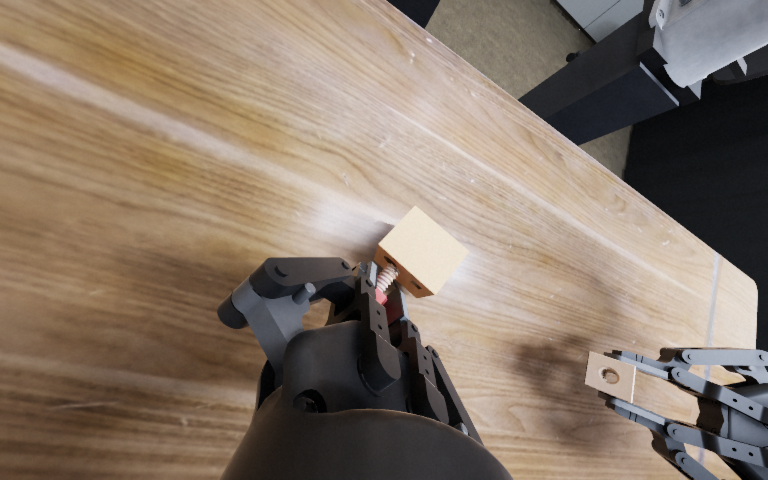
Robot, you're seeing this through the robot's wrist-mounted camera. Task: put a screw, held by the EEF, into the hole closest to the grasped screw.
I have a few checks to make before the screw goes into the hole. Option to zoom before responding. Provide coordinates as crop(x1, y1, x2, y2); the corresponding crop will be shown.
crop(340, 230, 440, 330)
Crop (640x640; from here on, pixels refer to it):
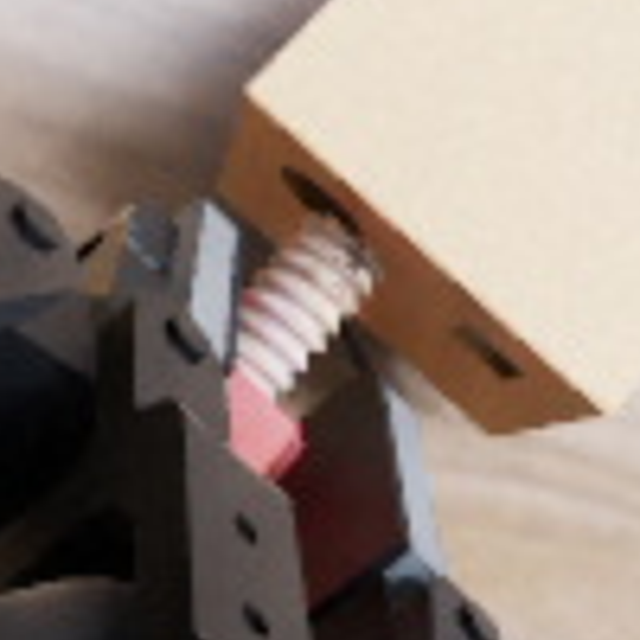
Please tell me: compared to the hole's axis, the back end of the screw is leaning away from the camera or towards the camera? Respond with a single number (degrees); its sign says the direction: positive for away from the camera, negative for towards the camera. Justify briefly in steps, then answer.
If it were straight, the screw would be seen about 77° from end-on
It's seen about 78° from end-on
Its back end leans 78 - 77 = 1° away from the camera, so its leading end points towards the camera
Final answer: 1
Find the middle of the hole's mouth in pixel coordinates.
(321, 204)
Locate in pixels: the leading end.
(350, 242)
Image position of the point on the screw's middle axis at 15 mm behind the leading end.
(269, 334)
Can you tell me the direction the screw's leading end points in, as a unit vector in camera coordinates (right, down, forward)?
[0.66, -0.70, 0.27]
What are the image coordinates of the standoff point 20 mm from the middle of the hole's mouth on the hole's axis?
(212, 325)
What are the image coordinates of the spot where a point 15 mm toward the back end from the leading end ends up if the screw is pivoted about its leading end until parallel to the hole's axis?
(269, 333)
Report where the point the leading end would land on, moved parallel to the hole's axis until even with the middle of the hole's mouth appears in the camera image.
(356, 236)
